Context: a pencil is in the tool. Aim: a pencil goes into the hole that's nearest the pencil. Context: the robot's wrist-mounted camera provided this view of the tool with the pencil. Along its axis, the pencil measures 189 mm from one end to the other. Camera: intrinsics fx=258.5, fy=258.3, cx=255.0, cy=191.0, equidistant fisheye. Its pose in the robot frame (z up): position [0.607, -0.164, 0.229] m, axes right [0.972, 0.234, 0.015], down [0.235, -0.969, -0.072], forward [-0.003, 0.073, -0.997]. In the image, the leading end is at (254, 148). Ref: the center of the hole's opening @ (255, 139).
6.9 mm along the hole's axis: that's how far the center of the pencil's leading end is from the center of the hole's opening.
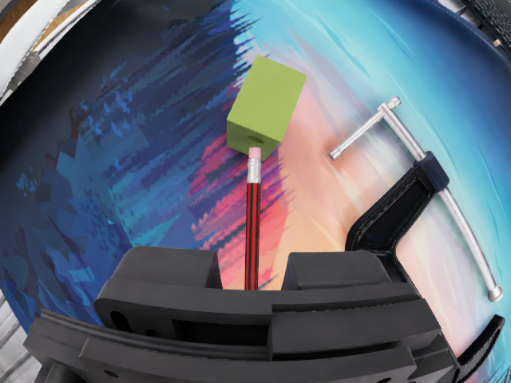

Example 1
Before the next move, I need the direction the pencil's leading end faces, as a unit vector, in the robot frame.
[-0.21, 0.98, 0.01]
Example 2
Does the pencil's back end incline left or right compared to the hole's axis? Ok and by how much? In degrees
20.0° right
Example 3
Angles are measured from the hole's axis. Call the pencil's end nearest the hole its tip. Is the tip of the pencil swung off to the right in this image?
No.
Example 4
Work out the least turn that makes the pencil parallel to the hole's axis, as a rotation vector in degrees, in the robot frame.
[0, 0, -20]
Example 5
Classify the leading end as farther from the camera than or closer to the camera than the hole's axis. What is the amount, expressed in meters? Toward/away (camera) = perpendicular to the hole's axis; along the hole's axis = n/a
Hard to tell from this view: probably between 0.009 m closer and 0.002 m farther. I'd look again from closer, or from another side.
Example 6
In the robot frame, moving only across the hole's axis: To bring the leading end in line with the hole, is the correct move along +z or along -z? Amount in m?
Hard to tell from this view: probably between 0.008 m -z and 0.002 m +z. A closer look or another angle would help.
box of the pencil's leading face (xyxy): [249, 146, 260, 149]
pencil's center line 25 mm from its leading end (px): (253, 188)
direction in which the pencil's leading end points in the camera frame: [0.03, -1.00, 0.07]
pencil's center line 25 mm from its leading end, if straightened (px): (239, 185)
